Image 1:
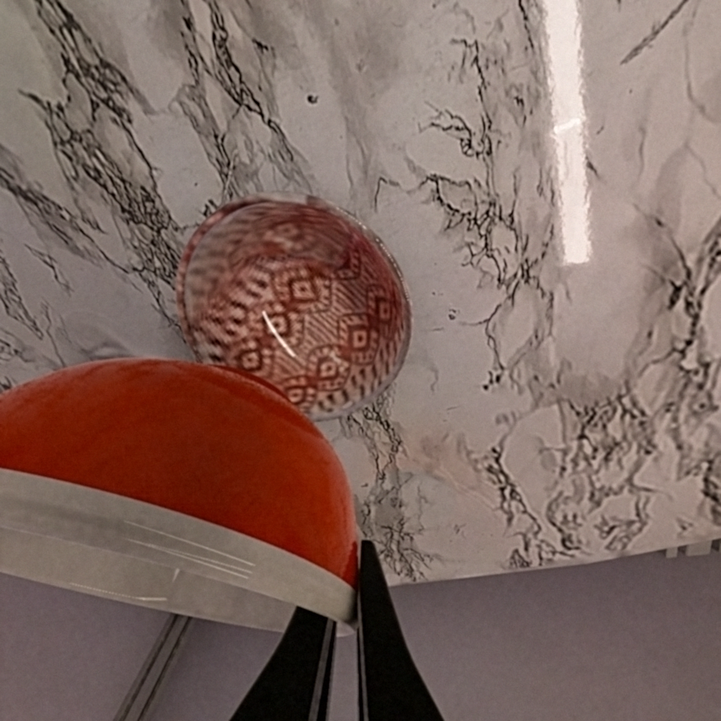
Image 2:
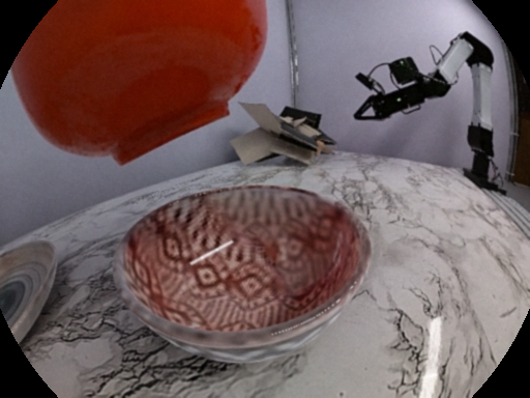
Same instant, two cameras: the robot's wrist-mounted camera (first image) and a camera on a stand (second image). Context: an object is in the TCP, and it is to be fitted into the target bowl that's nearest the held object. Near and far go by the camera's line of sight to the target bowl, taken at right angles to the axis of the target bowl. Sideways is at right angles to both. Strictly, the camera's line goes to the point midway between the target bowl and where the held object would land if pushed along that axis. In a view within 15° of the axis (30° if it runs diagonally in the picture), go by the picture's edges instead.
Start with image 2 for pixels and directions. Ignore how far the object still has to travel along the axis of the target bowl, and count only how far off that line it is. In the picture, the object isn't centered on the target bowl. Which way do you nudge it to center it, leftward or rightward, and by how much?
Rightward, 23.5 mm
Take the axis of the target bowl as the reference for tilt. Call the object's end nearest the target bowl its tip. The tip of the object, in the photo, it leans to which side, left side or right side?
right
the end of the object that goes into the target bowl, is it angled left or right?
right
